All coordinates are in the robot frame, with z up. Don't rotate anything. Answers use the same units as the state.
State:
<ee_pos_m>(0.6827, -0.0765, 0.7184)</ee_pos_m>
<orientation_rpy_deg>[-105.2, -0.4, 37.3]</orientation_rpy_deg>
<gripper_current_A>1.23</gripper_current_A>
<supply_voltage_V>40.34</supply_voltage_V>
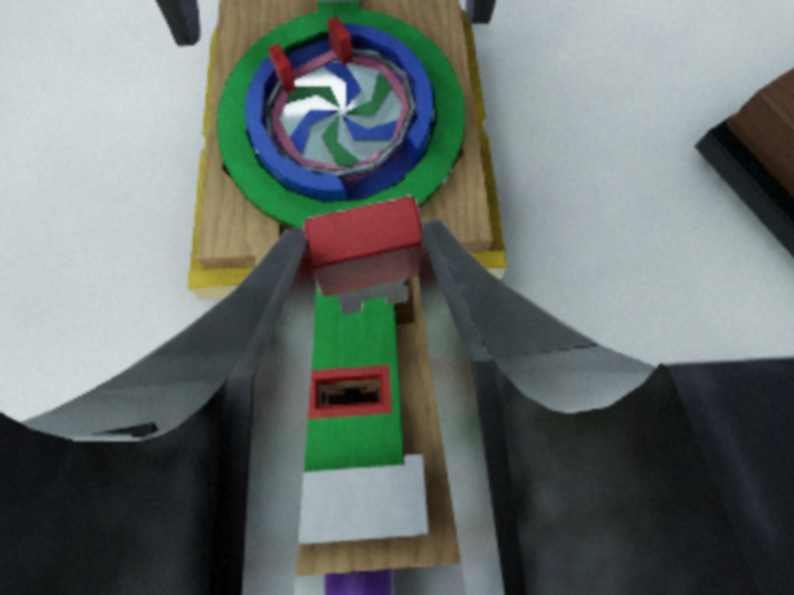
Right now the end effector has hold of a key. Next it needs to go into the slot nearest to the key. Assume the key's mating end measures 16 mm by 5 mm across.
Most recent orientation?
[-105.2, -0.4, 37.3]
